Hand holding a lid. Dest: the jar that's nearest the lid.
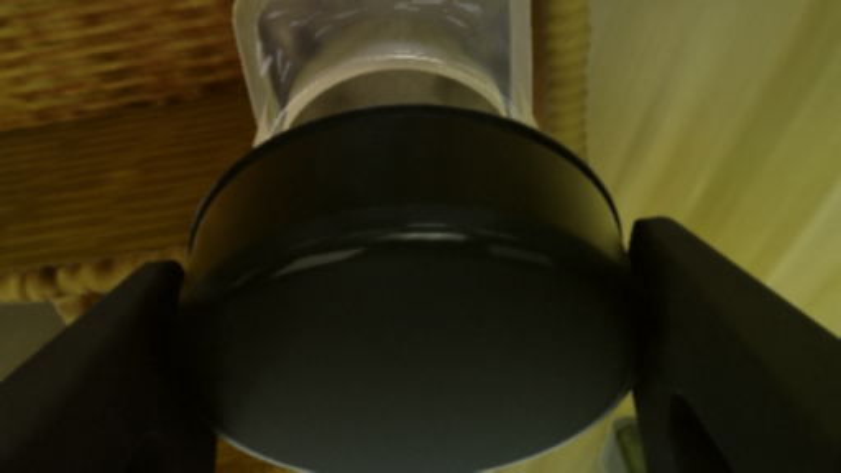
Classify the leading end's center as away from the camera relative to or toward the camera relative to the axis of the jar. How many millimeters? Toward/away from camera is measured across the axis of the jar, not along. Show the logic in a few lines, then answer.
Leading end at (408, 276), jar at (400, 188)
Gap along the axis ≈ 18.3 mm
Pushed straight on, it lands at (401, 178)
Its miss has a component of 9.8 px toward the camera
Scale that way ≈ 6.52 px/mm
Offset = 9.8 / 6.52 = 1.5 mm
Final answer: Toward, 1.5 mm
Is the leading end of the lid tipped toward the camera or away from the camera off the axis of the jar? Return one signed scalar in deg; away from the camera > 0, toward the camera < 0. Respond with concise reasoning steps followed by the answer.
If it were straight, the lid would be seen about 43° from end-on
It's seen about 50° from end-on
Its back end leans 50 - 43 = 7° away from the camera, so its leading end points toward the camera
Final answer: -7
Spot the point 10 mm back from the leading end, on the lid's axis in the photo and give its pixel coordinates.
(412, 358)
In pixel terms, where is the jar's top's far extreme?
(407, 294)
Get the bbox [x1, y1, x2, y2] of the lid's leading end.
[189, 100, 620, 383]
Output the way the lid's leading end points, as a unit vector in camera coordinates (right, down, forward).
[-0.05, -0.73, 0.68]
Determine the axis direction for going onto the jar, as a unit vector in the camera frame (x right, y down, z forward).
[-0.06, -0.63, 0.78]
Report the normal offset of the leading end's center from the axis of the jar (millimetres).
1.5 mm
